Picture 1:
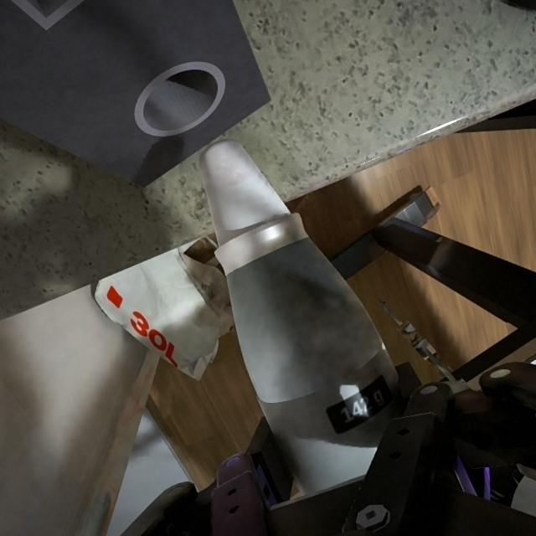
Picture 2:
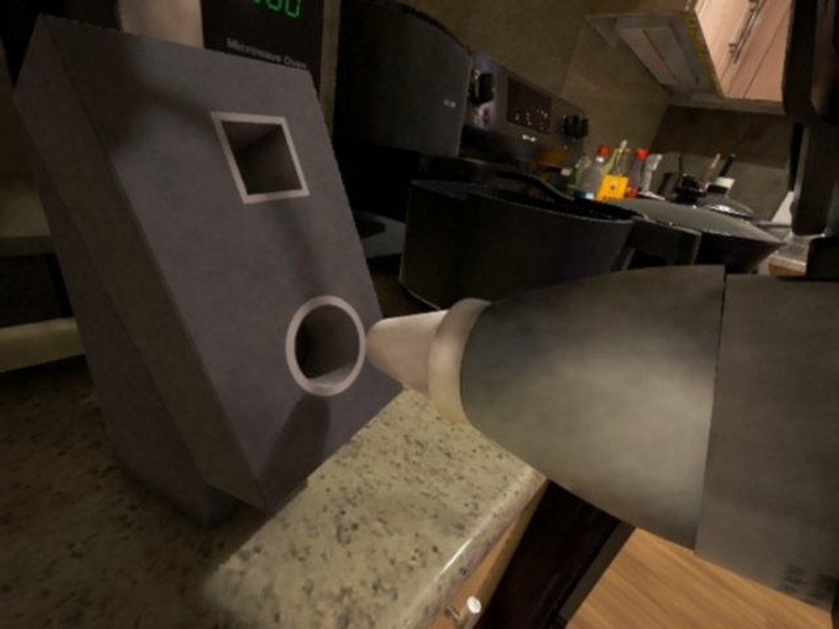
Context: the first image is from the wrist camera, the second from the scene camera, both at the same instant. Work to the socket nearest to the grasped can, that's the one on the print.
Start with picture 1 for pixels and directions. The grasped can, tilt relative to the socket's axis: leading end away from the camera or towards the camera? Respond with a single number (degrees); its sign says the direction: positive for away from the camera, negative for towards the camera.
-6.5

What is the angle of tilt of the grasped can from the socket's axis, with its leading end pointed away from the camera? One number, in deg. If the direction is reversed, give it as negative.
-6.5

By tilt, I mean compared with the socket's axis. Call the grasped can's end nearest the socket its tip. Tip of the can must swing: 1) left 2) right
1

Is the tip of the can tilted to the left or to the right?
The tip is tilted to the right.

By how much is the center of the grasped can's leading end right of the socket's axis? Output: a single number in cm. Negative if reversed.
+0.29
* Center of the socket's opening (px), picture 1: [181, 102]
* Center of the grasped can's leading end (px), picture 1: [217, 147]
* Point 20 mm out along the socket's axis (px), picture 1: [205, 142]
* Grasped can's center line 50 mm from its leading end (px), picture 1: [269, 262]
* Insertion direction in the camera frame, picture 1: [-0.50, -0.85, 0.14]
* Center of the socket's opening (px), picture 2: [330, 345]
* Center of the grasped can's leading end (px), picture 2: [379, 342]
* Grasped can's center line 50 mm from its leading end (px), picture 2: [503, 367]
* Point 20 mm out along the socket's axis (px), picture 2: [365, 345]
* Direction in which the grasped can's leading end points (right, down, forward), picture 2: [-0.76, -0.09, 0.64]
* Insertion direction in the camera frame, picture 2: [-0.81, 0.05, 0.59]
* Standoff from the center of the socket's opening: 2.44 cm
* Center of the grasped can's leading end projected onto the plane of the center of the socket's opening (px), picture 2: [335, 343]
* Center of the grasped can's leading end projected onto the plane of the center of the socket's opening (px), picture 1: [187, 98]

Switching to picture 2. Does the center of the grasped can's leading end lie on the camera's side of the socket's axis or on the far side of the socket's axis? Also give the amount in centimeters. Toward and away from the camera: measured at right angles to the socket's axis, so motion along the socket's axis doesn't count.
Far side, 0.27 cm

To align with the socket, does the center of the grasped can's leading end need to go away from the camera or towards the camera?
Towards
